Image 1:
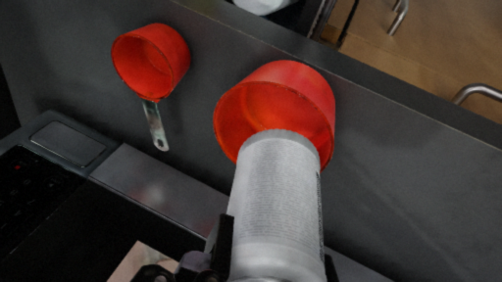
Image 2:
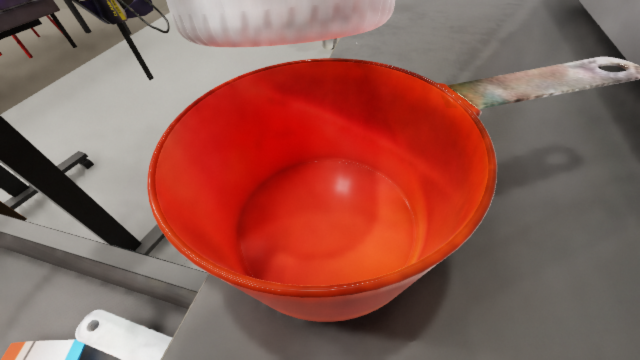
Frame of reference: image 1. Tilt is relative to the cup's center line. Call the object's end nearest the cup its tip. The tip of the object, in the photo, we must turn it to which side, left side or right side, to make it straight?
right
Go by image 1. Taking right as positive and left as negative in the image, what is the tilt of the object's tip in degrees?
-13°
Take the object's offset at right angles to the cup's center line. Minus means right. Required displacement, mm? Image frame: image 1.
11.3 mm
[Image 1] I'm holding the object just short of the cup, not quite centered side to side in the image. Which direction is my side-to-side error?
Rightward.
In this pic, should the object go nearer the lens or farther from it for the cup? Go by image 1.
Farther
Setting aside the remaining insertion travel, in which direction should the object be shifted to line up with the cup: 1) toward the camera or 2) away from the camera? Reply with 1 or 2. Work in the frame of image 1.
2
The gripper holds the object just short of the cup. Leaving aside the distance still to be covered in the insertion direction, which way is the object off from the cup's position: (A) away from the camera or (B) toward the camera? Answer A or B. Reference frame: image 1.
B
